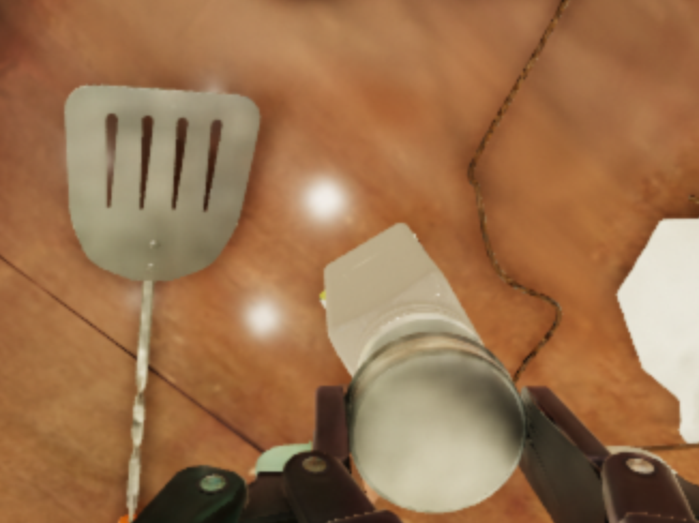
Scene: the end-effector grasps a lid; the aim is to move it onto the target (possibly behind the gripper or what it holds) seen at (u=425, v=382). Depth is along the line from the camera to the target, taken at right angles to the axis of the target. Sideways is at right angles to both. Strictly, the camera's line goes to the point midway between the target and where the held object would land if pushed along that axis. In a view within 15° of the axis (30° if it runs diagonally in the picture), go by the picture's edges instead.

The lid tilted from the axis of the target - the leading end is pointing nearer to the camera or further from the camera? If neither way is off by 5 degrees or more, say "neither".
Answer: neither
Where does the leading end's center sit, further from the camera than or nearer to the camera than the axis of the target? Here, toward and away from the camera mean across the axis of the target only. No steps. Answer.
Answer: nearer
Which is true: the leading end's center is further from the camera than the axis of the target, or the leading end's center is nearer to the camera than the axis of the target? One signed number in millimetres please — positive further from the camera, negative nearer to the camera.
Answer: -2.2
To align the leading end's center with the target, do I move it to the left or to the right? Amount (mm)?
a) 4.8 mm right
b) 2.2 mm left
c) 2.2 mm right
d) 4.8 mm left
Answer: c
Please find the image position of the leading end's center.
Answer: (429, 414)
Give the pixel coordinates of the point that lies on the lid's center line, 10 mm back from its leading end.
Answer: (437, 432)
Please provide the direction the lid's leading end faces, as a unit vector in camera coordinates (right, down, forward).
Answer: [0.01, -0.22, 0.98]
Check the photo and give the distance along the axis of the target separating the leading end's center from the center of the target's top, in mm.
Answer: 21.2
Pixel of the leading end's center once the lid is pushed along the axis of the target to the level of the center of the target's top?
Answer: (415, 378)
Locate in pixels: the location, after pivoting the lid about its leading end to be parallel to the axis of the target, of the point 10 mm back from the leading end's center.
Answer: (437, 434)
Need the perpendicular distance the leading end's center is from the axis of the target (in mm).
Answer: 3.1
